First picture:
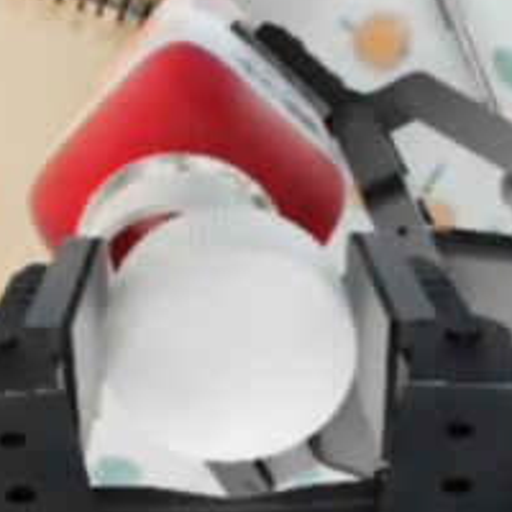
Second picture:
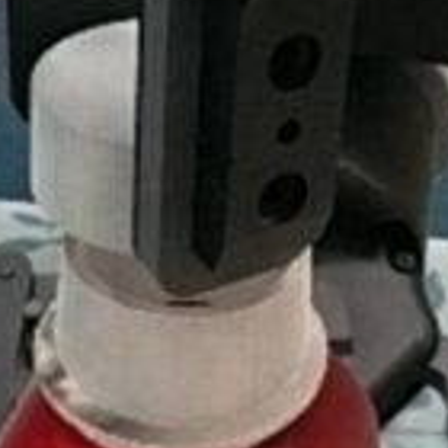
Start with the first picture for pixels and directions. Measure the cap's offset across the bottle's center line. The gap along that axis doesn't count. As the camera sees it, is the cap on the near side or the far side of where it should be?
the far side
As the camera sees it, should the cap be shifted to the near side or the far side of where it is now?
the near side
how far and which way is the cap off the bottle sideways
9 mm right
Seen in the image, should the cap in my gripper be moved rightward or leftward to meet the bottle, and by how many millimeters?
Leftward, 9 mm
